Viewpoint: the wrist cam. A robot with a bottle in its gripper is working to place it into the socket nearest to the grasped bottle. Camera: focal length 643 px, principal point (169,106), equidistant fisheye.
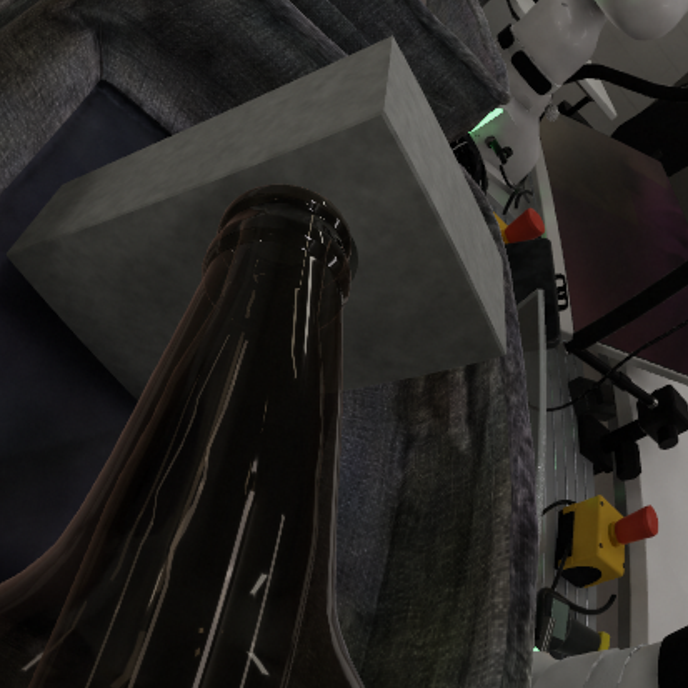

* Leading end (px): (286,232)
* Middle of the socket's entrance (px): (285,254)
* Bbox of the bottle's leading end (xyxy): [222, 180, 350, 278]
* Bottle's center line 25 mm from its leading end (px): (264,329)
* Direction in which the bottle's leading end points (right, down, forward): [0.28, -0.49, 0.82]
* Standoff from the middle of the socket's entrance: 13.3 mm
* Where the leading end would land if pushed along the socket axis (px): (299,192)

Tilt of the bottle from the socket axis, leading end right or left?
Left

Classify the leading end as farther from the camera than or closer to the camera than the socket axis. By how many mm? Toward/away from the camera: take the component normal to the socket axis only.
18.5 mm closer

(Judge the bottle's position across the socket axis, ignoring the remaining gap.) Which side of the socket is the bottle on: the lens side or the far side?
the lens side
